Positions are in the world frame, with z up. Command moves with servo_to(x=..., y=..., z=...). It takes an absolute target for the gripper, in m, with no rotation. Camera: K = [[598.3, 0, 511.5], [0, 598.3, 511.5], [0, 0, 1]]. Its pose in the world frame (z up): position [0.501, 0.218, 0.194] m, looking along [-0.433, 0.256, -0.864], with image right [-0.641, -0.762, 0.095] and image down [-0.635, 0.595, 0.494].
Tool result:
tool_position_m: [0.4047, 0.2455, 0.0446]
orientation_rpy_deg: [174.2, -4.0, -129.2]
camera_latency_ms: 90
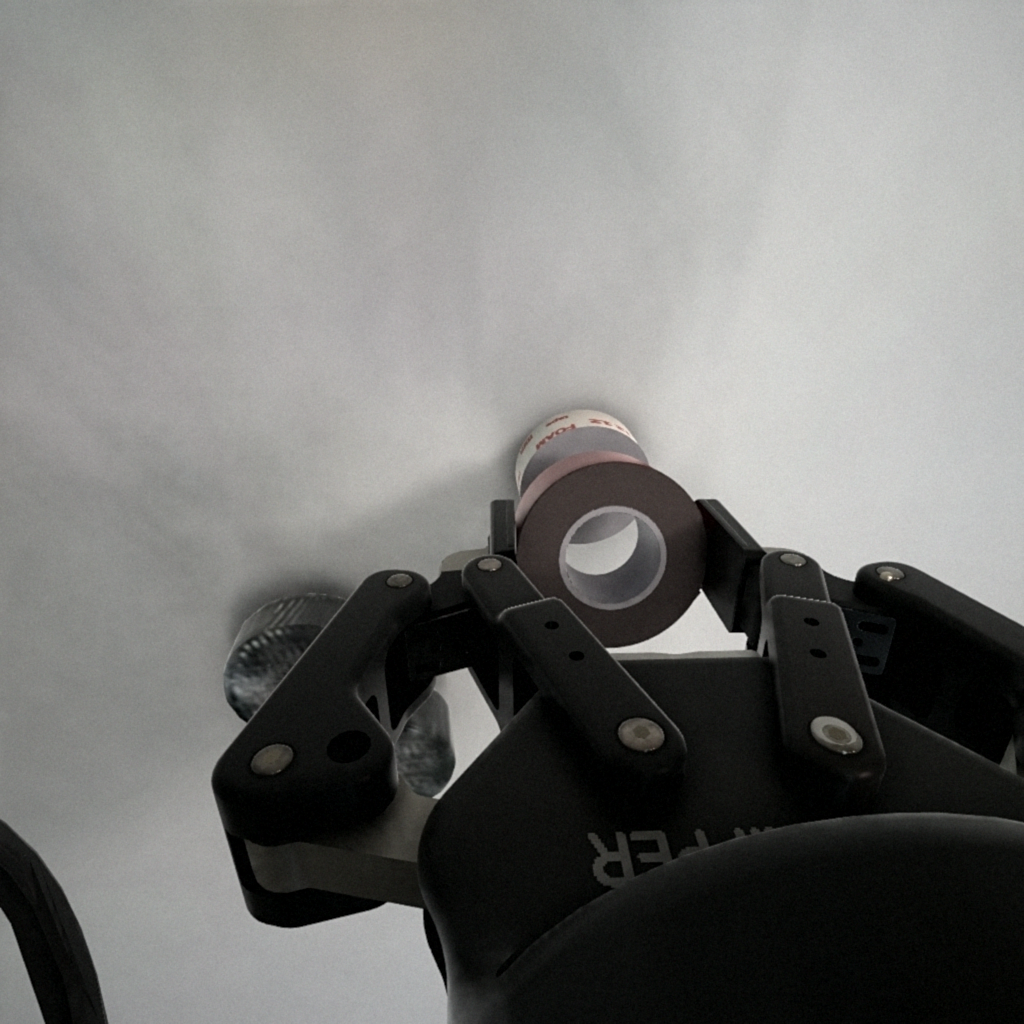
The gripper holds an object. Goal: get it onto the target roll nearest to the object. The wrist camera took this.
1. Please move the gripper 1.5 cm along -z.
servo_to(x=0.4047, y=0.2455, z=0.0296)
